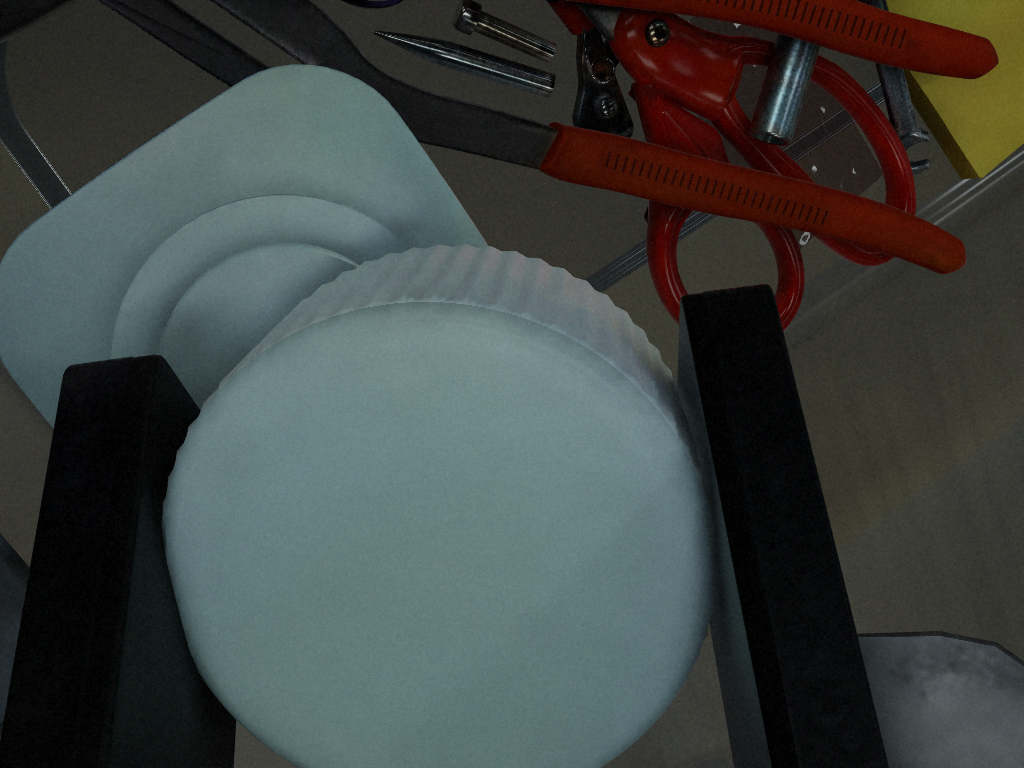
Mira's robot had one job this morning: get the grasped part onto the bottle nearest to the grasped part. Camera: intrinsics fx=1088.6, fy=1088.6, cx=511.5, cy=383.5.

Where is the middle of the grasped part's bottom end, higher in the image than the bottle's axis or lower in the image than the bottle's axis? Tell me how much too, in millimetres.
Lower, 3.9 mm
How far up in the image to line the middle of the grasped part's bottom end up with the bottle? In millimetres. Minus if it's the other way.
3.9
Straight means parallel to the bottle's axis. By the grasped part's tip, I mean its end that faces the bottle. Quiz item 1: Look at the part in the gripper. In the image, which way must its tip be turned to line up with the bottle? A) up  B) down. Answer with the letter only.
B
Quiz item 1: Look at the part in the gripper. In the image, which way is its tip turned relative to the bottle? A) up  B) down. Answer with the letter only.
A
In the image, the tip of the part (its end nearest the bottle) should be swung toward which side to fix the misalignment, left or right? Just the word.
left
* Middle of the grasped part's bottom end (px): [462, 472]
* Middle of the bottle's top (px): [293, 385]
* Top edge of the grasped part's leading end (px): [457, 242]
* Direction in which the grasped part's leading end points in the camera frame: [0.05, -0.29, 0.96]
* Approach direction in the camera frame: [-0.24, -0.20, 0.95]
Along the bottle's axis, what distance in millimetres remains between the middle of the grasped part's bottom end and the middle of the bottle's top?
Hard to tell when looking along the axis: probably 20 to 32 mm. A side view would help.
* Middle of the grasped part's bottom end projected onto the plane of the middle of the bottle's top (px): [421, 414]
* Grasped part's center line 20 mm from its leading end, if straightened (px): [516, 549]
